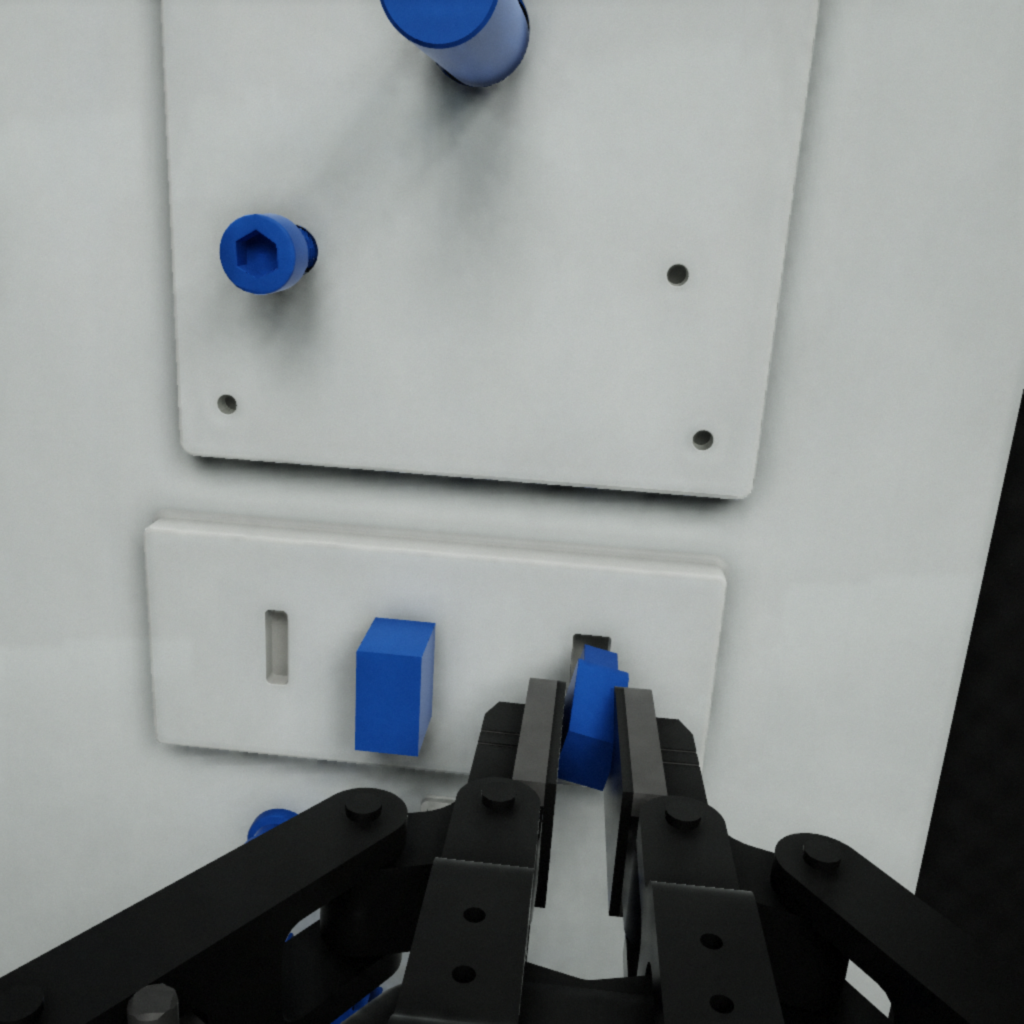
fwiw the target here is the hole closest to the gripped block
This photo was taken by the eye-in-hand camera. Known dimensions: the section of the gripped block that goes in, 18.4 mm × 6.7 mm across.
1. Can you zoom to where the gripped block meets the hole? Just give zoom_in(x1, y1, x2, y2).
zoom_in(510, 610, 710, 810)
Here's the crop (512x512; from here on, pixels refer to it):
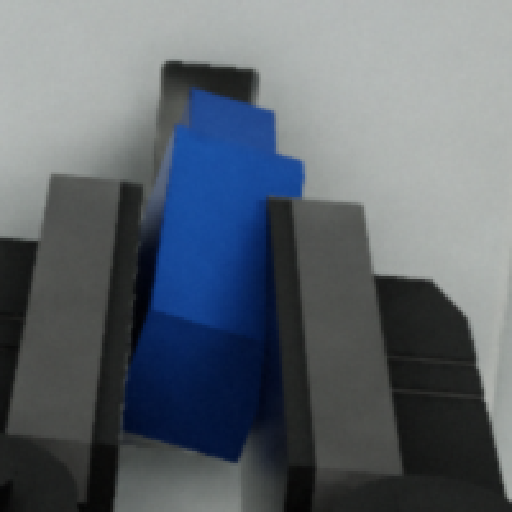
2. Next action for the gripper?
Twist the gripped block 14° counterclockwise, as seen from its rear end. Then guide it straight in.
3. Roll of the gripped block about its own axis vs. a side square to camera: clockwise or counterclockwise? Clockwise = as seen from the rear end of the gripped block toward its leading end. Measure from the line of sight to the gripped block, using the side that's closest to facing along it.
clockwise
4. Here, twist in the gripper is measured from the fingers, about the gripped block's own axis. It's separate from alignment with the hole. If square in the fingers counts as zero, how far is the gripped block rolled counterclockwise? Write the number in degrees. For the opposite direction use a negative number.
-12
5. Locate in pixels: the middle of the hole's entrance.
(201, 179)
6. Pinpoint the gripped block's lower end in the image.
(197, 201)
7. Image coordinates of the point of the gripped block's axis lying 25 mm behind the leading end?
(194, 381)
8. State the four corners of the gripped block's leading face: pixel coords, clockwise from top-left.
(191, 87), (275, 111), (204, 312), (122, 289)
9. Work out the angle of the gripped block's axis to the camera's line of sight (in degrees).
29°
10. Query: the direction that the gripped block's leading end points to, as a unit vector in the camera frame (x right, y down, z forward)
[0.08, -0.32, 0.94]
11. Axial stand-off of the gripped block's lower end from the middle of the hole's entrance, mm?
3.7 mm
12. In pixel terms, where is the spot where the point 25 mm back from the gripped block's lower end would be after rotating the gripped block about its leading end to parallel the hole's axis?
(190, 372)
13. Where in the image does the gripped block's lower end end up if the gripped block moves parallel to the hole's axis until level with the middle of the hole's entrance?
(198, 180)
